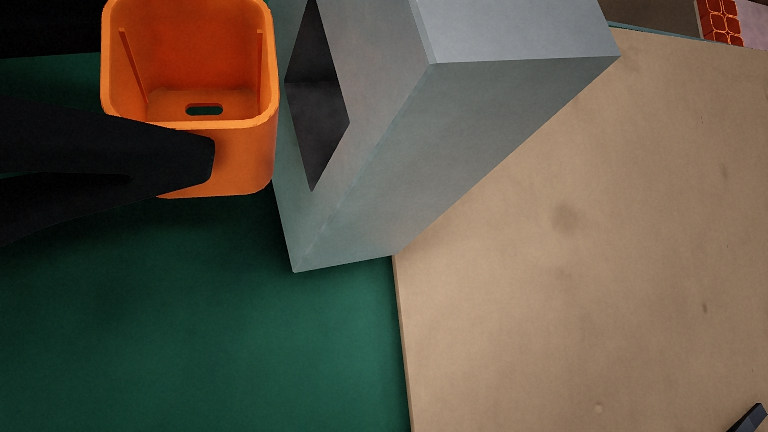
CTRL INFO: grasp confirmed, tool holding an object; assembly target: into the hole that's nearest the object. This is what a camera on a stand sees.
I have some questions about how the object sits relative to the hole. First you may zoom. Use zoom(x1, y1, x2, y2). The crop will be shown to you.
zoom(20, 0, 400, 380)
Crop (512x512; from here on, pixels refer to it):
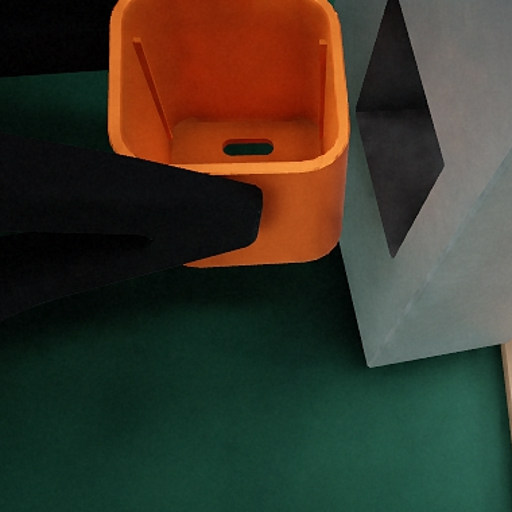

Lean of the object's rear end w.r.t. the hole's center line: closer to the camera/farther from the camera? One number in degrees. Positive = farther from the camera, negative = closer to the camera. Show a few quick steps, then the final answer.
If it were straight, the object would be seen about 76° from end-on
It's seen about 86° from end-on
Its rear end leans 86 - 76 = 10° farther from the camera, so its leading end points closer to the camera
Answer: 10

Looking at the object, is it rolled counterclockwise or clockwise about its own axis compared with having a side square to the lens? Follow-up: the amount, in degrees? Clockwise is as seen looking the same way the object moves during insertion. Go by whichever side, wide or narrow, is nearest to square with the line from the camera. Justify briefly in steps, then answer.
Across its leading end, its midline runs from (336, 70) to (348, 206)
Square to the camera, that would run from (338, 55) to (345, 214)
So it's rolled about 31° counterclockwise
Answer: 31° counterclockwise

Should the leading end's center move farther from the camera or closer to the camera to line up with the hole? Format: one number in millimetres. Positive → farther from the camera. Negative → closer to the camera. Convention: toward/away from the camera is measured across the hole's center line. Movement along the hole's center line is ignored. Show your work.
Leading end at (341, 136), hole at (392, 133)
Gap along the axis ≈ 8.8 mm
Pushed straight in, it lands at (392, 133)
Its miss has a component of 0.3 px farther from the camera
Scale that way ≈ 1.74 px/mm
Offset = 0.3 / 1.74 = 0.2 mm
Answer: -0.2

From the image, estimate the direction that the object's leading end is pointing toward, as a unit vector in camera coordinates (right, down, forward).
[0.97, -0.06, 0.25]

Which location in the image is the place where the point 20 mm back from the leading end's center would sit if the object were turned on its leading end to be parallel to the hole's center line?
(216, 144)

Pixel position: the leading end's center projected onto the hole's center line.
(342, 136)
